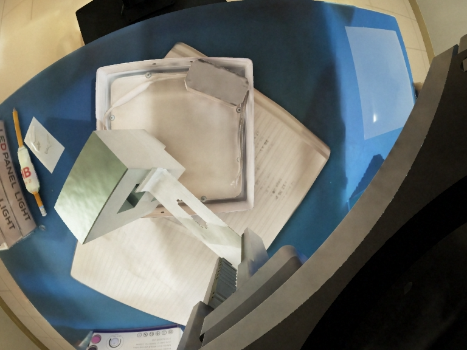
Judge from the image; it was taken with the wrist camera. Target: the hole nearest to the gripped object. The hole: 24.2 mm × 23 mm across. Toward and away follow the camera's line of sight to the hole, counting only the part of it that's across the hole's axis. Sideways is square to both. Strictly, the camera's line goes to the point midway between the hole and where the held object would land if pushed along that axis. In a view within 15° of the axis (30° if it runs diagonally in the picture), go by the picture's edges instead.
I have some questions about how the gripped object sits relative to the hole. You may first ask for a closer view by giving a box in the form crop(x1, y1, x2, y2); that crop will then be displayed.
crop(80, 120, 220, 260)
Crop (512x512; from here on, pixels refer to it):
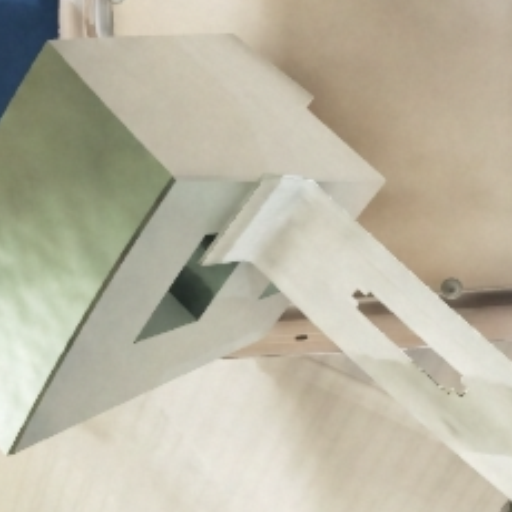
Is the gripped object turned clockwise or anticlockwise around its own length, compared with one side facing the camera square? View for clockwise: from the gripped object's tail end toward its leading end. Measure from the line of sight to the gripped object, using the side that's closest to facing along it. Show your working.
Across its leading end, its midline runs from (224, 259) to (287, 175)
Square to the camera, that would run from (216, 258) to (293, 178)
So it's rolled about 20° anticlockwise
=> Anticlockwise
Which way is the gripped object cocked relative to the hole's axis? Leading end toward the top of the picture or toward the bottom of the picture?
Up
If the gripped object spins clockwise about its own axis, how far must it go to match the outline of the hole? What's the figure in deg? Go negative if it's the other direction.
1
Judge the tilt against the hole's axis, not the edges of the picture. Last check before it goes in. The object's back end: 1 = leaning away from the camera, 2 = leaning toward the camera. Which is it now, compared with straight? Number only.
2
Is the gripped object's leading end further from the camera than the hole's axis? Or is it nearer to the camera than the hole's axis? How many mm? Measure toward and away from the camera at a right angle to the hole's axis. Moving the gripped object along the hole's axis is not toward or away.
6.1 mm nearer
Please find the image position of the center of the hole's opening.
(201, 282)
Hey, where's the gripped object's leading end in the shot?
(255, 218)
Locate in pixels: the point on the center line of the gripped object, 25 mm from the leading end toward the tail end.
(359, 319)
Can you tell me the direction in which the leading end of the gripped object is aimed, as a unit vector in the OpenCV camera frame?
[-0.75, -0.65, 0.07]
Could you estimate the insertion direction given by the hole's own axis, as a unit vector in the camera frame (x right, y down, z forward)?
[-0.76, -0.65, 0.02]
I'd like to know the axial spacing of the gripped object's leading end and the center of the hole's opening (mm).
1.2
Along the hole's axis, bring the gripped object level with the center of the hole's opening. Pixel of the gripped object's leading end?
(250, 213)
